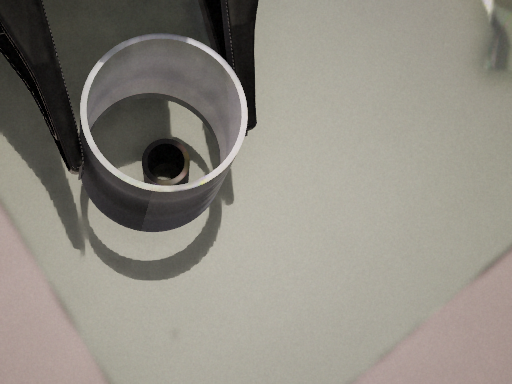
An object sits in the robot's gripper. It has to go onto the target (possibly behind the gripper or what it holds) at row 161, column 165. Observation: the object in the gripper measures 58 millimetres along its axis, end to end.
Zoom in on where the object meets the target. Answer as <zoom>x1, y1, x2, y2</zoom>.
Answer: <zoom>20, 60, 260, 300</zoom>
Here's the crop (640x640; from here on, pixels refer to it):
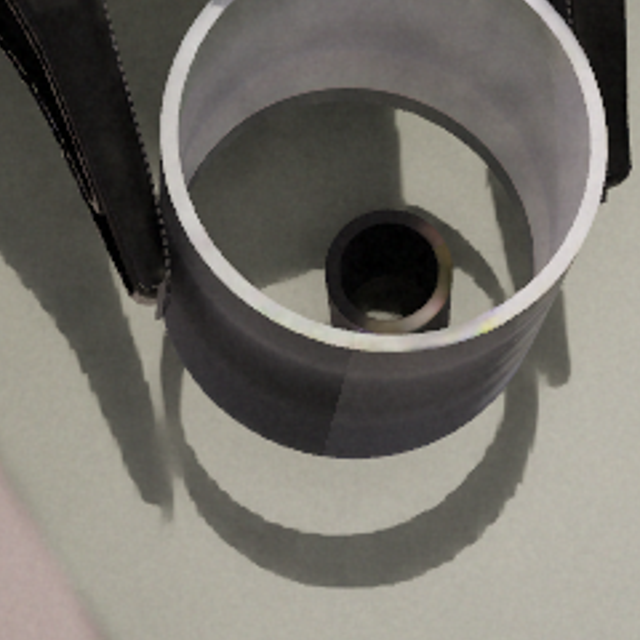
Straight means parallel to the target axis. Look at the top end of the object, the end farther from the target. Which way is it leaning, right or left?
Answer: Right
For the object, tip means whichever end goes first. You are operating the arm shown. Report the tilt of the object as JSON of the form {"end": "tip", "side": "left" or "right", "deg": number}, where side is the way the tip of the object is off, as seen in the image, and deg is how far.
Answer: {"end": "tip", "side": "left", "deg": 5}
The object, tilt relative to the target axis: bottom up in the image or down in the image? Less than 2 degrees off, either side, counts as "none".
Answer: down
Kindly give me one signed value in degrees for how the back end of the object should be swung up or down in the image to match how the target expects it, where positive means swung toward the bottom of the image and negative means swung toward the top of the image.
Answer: +4°
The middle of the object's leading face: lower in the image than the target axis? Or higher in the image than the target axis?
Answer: lower
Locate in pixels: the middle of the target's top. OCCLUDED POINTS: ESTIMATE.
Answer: (389, 271)
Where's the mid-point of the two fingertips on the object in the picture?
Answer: (383, 237)
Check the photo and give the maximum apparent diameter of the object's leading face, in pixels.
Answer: 388 px
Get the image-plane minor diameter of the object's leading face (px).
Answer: 367 px
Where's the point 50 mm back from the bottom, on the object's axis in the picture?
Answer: (381, 156)
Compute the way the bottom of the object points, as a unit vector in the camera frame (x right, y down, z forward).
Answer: [-0.16, 0.26, 0.95]
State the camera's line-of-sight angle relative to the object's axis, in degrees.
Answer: 17 degrees
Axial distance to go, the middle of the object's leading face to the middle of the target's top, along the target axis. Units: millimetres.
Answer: Can't tell exactly when looking along the axis: about 0 to 23 mm. A look from the side would settle it.
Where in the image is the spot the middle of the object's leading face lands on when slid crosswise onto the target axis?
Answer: (389, 266)
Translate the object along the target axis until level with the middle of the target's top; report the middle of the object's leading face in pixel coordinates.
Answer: (352, 276)
